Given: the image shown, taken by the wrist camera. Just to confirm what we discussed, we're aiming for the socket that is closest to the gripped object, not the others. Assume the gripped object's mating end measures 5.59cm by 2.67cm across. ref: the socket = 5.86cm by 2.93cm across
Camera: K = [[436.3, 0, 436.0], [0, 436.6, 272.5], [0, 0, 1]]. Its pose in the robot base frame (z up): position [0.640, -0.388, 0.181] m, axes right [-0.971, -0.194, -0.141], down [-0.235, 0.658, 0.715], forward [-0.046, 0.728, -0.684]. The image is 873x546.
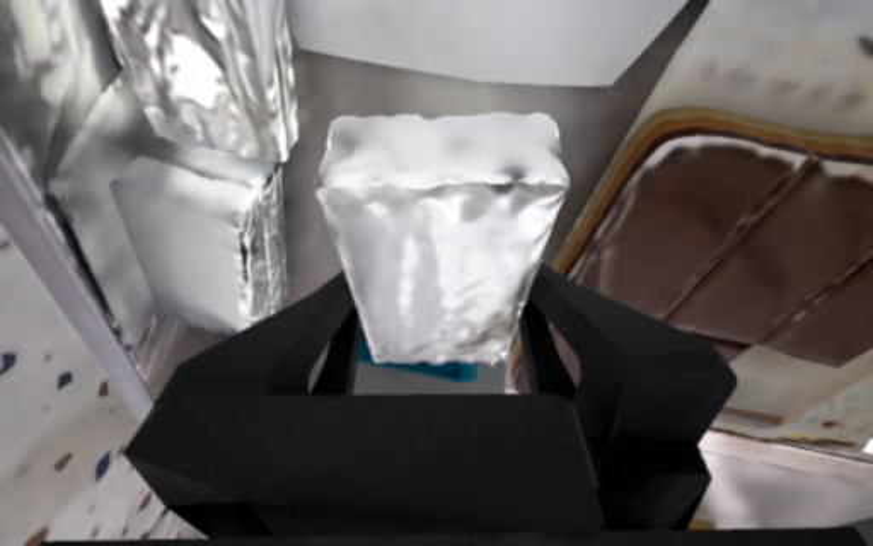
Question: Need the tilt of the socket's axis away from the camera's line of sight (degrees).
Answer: 34
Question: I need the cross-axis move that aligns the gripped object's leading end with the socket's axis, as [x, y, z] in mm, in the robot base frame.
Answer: [9.6, 0.0, -11.4]
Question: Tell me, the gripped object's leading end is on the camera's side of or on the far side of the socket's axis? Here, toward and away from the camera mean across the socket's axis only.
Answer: Camera's side
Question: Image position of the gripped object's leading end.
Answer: (439, 338)
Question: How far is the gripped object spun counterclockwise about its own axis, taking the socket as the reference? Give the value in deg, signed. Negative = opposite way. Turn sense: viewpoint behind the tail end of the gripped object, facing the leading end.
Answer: 7
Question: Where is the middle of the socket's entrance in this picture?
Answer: (413, 342)
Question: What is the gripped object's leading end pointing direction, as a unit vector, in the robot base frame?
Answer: [-0.16, 0.97, -0.19]
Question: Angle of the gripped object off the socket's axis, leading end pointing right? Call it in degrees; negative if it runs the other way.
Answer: 8
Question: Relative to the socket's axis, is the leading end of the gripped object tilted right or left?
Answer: Right
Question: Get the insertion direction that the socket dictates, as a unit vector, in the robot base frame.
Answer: [0.00, 1.00, 0.00]
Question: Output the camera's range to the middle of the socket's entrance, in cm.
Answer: 21.5 cm
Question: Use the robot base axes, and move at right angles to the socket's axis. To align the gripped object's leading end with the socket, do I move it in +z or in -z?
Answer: -z
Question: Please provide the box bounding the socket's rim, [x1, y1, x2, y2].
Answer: [346, 307, 473, 381]
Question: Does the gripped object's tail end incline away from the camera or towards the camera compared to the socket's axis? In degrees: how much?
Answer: 12° towards
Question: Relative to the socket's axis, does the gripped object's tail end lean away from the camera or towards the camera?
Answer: Towards
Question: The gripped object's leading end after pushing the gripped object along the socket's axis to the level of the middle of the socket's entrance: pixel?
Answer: (428, 367)
